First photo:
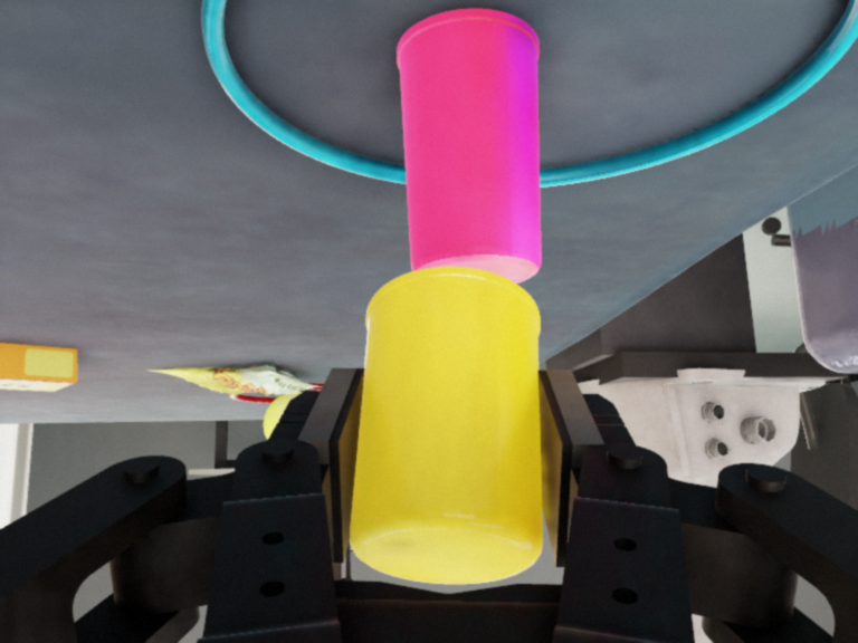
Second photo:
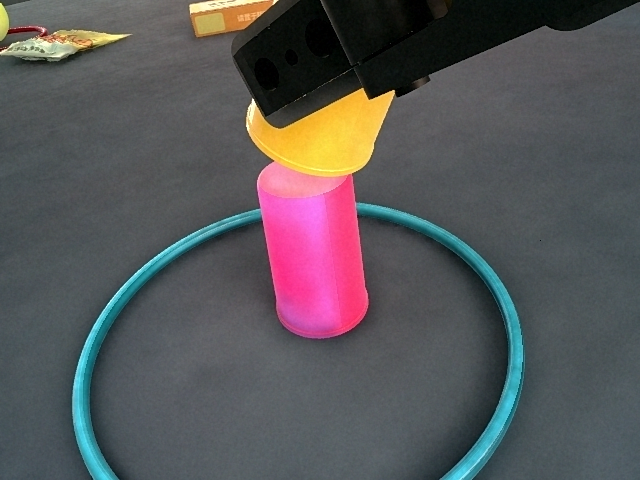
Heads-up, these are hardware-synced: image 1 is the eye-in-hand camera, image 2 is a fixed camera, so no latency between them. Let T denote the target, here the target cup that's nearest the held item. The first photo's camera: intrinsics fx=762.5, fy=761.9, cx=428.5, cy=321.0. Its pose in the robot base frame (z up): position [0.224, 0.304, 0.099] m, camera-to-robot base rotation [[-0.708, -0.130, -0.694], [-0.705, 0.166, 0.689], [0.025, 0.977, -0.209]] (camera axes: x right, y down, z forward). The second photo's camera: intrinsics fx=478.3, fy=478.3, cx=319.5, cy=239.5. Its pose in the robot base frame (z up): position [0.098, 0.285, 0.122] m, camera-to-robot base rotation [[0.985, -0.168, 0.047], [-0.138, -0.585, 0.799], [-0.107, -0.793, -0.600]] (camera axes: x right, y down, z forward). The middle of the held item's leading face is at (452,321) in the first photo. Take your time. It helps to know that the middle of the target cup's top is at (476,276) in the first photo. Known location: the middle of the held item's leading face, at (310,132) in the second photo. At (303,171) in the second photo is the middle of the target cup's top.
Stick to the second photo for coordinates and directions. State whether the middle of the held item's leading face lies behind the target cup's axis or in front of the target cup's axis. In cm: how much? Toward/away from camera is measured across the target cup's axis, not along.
behind, 0.4 cm
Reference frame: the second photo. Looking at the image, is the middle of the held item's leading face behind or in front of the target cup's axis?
behind
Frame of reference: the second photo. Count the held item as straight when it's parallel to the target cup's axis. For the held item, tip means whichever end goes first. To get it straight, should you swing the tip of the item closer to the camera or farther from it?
closer
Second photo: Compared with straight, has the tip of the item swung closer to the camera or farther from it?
farther
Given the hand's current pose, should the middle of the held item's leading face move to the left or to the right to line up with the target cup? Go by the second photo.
left
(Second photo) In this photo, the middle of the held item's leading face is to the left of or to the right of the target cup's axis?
right
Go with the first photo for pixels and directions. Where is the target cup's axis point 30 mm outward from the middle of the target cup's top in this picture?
(482,413)
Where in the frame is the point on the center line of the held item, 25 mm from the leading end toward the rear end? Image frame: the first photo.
(449,424)
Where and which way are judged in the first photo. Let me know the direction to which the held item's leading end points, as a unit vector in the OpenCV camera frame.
[0.05, -0.81, 0.59]
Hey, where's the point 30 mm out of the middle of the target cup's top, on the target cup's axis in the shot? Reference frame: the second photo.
(288,68)
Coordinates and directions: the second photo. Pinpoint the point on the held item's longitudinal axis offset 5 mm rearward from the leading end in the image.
(315,118)
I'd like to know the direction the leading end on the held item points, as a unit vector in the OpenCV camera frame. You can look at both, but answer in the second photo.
[-0.26, 0.64, 0.72]
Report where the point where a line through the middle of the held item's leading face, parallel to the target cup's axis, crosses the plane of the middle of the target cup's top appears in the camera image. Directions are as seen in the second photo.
(314,163)
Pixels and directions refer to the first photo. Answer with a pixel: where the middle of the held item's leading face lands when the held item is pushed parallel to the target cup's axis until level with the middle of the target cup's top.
(451,276)
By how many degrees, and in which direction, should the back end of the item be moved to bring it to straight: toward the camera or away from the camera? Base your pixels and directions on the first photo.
24°, away from the camera
